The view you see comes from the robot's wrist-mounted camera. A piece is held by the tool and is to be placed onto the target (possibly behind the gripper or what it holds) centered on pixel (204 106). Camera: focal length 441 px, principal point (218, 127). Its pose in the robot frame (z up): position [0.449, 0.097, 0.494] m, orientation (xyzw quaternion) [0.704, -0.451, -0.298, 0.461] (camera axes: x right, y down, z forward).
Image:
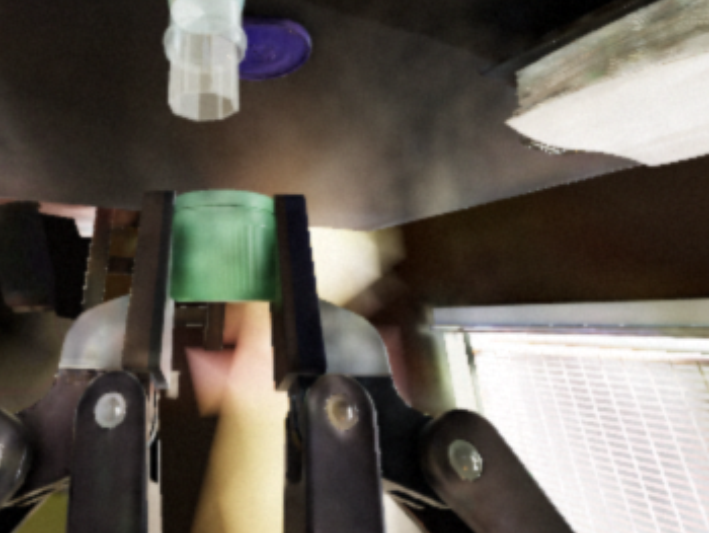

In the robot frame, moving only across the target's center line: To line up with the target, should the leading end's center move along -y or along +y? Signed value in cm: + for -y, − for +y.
-0.21

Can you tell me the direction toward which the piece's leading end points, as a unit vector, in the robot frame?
[0.02, 0.00, -1.00]

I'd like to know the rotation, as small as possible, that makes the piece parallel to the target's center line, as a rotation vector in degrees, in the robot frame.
[0, 1, 0]

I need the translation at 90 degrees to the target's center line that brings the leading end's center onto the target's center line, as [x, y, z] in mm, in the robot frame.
[-8.4, 2.1, 0.0]

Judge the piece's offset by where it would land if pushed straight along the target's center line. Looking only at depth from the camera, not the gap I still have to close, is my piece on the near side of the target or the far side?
It's on the near side.

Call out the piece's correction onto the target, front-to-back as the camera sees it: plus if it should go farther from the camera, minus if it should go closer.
+6.8 mm
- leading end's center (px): (223, 202)
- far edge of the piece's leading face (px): (222, 212)
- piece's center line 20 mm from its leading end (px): (222, 288)
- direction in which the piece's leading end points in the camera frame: [0.01, -0.92, 0.39]
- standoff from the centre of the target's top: 2.95 cm
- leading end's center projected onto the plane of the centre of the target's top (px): (223, 95)
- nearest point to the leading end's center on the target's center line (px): (202, 208)
